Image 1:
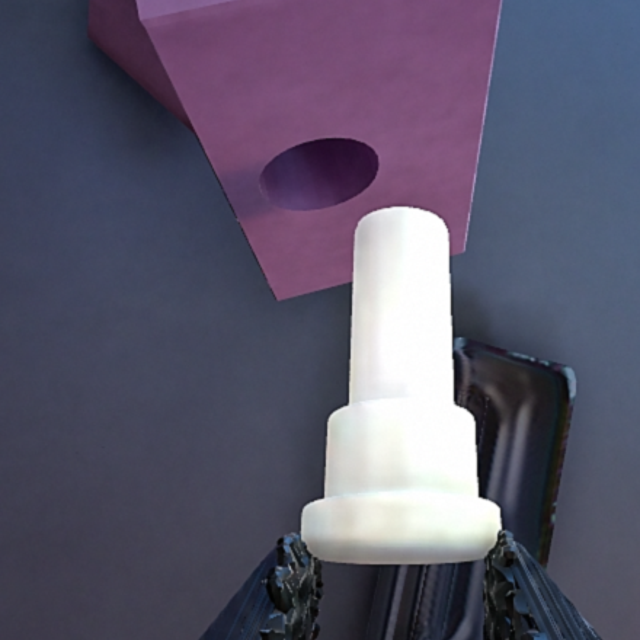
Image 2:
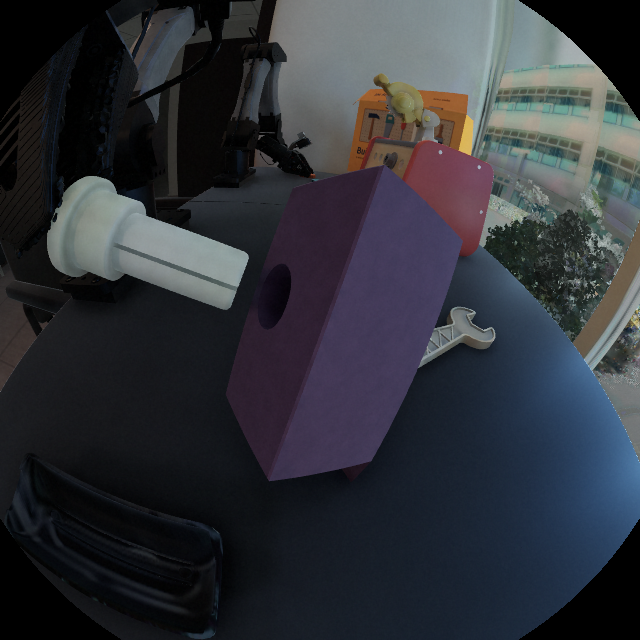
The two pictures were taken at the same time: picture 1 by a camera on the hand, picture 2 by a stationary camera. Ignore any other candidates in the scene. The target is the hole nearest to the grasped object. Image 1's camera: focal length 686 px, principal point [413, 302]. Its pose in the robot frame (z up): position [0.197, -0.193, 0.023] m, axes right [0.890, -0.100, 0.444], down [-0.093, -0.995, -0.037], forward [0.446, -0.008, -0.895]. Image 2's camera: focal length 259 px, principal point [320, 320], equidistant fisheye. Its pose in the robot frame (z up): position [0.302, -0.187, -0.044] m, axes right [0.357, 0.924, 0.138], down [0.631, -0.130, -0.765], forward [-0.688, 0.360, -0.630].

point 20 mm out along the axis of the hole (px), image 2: [211, 278]
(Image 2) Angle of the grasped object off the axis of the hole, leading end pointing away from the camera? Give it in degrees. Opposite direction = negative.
-15.2
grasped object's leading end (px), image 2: [239, 282]
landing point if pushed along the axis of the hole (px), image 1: [378, 155]
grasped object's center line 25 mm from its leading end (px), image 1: [401, 373]
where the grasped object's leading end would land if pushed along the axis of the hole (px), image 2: [289, 296]
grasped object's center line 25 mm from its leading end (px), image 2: [149, 249]
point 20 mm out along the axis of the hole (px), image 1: [348, 278]
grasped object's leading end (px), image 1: [401, 229]
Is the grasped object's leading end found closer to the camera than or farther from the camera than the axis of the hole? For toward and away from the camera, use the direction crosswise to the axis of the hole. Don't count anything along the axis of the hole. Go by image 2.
closer
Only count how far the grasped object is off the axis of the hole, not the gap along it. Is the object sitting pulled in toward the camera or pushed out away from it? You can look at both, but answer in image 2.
Pulled in toward the camera, 10.6 mm.
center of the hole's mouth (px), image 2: [272, 296]
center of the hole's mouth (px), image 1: [320, 176]
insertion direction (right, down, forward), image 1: [-0.28, -0.89, 0.37]
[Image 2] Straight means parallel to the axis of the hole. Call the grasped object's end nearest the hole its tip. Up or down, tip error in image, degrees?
Down 4.6°
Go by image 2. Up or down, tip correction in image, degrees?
Up 4.6°
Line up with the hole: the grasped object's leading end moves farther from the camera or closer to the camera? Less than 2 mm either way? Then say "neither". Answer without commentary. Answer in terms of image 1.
neither
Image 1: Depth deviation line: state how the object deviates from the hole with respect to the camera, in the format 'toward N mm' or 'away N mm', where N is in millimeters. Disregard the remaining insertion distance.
toward 1.4 mm
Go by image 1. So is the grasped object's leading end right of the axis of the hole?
yes
